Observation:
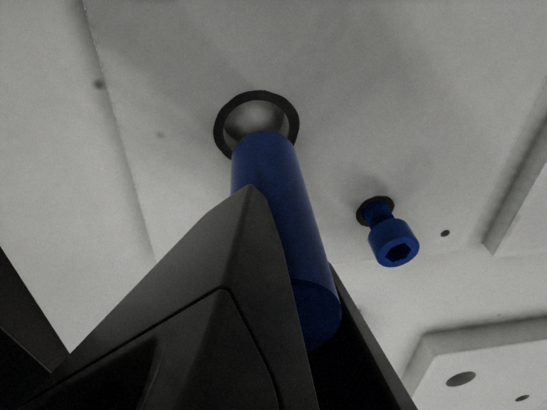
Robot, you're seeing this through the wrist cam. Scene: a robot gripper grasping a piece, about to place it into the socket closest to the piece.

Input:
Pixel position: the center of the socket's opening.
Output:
[256, 131]

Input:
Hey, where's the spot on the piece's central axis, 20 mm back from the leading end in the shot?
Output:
[269, 205]

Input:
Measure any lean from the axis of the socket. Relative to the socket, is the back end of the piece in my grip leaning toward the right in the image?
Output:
No

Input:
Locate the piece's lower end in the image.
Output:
[264, 160]

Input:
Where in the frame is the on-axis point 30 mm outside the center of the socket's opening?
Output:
[274, 206]

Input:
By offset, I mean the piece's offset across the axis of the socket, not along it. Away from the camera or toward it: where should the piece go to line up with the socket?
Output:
Toward it

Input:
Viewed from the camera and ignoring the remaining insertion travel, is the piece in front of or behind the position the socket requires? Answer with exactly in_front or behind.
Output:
behind

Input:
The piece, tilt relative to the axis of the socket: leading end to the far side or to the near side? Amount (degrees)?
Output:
Far side, 7°

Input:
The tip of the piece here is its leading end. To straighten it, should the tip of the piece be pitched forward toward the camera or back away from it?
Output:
The tip should be pitched forward toward the camera.

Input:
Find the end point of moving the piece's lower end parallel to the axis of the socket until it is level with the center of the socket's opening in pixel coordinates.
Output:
[259, 142]

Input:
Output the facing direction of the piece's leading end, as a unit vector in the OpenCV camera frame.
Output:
[-0.08, -0.55, 0.83]
